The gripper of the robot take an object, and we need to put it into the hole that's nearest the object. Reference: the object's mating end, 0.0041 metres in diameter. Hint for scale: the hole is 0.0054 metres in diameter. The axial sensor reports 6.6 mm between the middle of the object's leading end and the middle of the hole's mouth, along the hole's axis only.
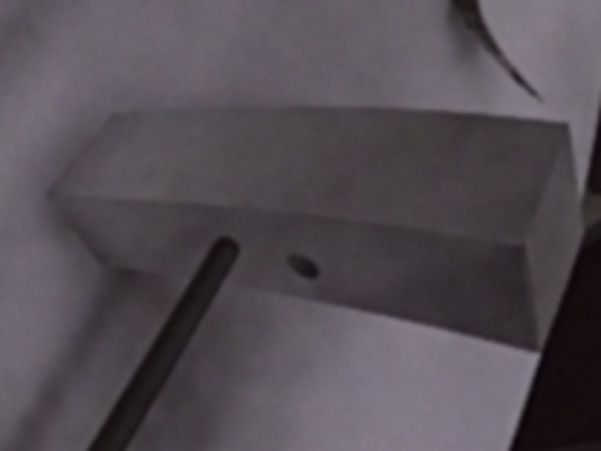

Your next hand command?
Tilt the object's tail end 3.2° left, pivoting on its leading end. Move the object 11 mm right and 5 mm farther from the camera. Then guide it straight in.
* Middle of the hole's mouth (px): (303,266)
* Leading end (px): (230,241)
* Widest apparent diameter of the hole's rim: 36 px
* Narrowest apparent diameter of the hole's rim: 18 px
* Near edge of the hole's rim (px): (309,259)
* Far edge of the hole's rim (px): (297,273)
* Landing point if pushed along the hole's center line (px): (252,209)
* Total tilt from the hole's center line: 3.2°
